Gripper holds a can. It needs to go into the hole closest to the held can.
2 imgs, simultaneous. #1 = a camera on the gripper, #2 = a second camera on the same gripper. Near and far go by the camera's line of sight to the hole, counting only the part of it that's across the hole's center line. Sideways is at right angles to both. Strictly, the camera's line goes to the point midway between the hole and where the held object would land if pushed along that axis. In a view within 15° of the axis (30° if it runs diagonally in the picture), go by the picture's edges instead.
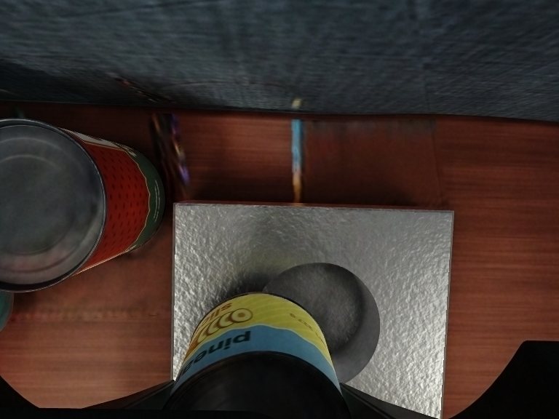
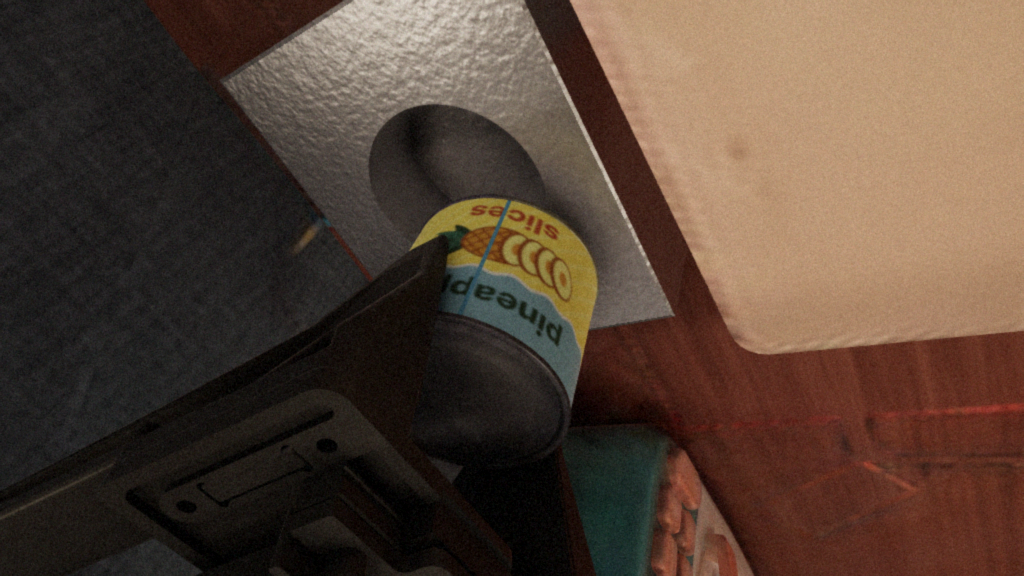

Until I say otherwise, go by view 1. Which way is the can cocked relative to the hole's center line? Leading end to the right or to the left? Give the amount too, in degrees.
right, 2°
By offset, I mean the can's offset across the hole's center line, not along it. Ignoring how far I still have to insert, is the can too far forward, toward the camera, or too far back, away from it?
It's too far back.
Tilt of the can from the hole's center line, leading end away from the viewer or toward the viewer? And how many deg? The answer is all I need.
toward, 4°
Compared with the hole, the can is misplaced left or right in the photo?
Left
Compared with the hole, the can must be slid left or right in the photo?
Right
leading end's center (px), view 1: (258, 359)
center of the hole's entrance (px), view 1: (315, 327)
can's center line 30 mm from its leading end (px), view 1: (256, 400)
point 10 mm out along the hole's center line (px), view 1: (318, 335)
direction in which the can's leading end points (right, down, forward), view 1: [-0.02, -0.13, 0.99]
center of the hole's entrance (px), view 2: (455, 194)
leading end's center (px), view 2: (505, 274)
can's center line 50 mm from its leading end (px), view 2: (462, 385)
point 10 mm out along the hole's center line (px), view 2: (444, 210)
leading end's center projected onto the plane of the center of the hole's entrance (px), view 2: (517, 250)
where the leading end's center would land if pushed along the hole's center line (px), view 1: (258, 346)
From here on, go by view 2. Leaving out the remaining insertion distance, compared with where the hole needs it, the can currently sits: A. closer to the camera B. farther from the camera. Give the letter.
B
